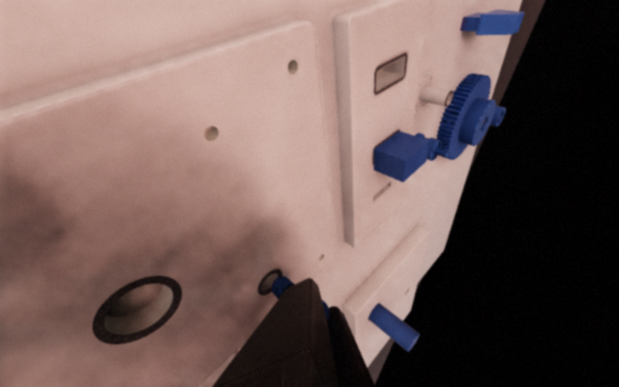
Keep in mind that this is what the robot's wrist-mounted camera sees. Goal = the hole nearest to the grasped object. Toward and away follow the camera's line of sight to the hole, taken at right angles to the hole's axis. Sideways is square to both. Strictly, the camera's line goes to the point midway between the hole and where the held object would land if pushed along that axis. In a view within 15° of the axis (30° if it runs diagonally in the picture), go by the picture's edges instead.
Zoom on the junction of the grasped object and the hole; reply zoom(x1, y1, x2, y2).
zoom(230, 230, 330, 330)
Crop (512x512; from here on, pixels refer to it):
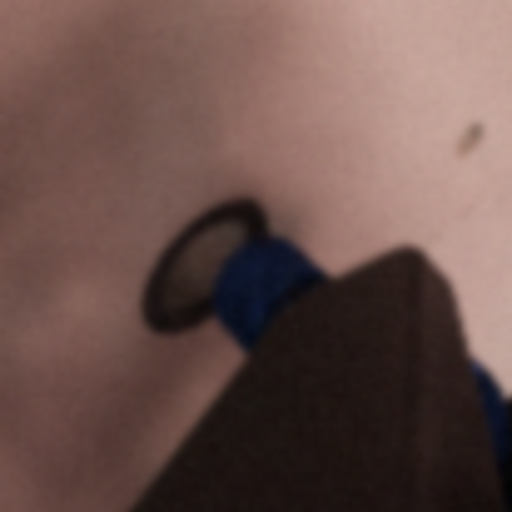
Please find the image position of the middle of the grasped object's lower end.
(259, 284)
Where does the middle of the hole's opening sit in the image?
(207, 267)
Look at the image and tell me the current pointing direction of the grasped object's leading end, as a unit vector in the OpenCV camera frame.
[-0.46, -0.10, 0.88]
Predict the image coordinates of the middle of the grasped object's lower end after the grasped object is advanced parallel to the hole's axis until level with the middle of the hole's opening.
(223, 250)
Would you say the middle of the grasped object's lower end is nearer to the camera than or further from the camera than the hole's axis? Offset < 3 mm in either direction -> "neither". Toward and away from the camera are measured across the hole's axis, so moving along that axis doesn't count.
neither
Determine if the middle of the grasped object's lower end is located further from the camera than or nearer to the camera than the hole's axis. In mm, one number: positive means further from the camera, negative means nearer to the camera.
0.0
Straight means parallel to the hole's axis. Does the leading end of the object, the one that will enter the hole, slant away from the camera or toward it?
away
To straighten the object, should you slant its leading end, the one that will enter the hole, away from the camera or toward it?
toward
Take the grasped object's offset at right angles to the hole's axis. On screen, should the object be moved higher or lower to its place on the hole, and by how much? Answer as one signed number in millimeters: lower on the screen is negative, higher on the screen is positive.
-1.8 mm
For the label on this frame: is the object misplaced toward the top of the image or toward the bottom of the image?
Top
